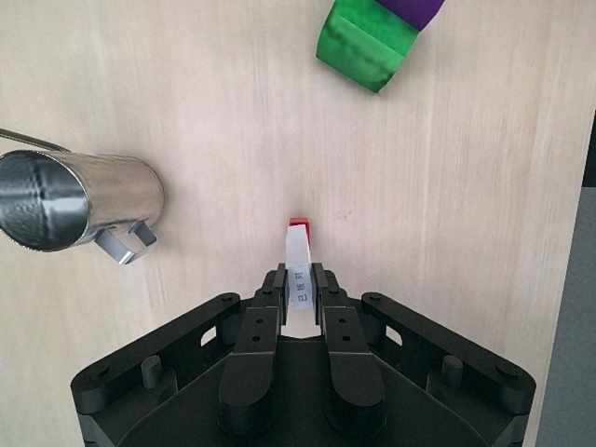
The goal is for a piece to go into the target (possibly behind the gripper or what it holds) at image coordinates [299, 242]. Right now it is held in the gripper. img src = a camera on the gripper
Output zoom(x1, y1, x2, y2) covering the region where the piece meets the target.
zoom(240, 200, 340, 300)
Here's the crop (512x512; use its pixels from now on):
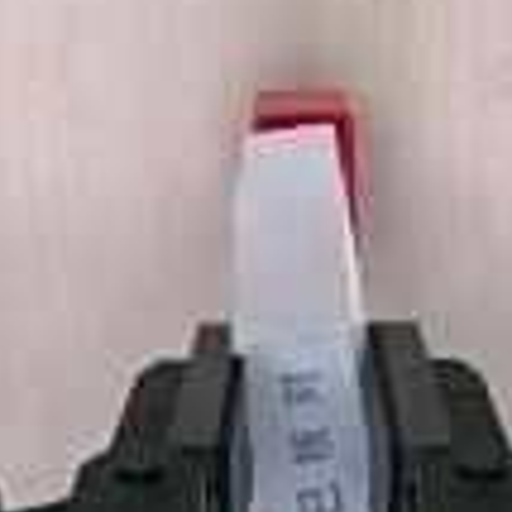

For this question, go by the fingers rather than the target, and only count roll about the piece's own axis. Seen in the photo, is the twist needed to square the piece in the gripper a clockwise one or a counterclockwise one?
It's a clockwise twist.

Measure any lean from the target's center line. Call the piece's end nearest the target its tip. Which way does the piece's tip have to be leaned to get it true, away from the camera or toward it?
Away

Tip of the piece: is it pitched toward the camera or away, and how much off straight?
Toward, 11.0°

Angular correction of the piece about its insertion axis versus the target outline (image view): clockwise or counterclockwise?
clockwise

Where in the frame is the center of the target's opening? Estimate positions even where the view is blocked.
(305, 216)

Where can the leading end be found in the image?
(304, 221)

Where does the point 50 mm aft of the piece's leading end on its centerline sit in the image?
(309, 395)

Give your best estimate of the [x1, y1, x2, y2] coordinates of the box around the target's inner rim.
[257, 116, 352, 313]

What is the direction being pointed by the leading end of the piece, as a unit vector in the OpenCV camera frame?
[-0.01, -0.38, 0.92]

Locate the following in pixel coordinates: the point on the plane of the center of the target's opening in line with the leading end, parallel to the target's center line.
(303, 214)
